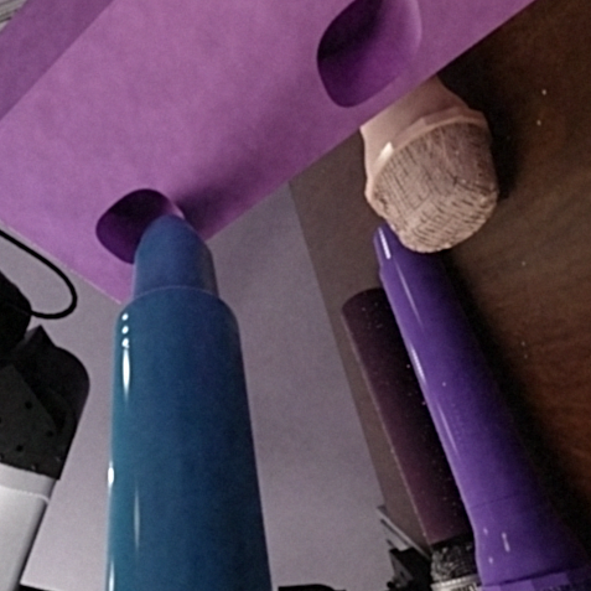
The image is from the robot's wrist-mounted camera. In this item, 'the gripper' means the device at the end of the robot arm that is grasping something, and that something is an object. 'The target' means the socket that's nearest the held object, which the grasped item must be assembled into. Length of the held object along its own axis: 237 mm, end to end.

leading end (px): (173, 238)
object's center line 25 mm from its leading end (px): (176, 300)
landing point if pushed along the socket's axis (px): (170, 229)
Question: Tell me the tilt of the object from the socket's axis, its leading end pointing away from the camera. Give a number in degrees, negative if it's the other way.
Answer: 4.7
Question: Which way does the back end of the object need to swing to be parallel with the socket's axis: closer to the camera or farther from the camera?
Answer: farther
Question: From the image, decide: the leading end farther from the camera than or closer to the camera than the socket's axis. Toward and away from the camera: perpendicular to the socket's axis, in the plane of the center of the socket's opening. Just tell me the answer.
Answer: farther
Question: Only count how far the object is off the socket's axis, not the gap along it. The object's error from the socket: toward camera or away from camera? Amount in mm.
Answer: Away from camera, 3.0 mm.
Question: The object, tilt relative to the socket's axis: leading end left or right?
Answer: right
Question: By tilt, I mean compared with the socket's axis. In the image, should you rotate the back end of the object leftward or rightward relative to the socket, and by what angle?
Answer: Rightward, 10.2°
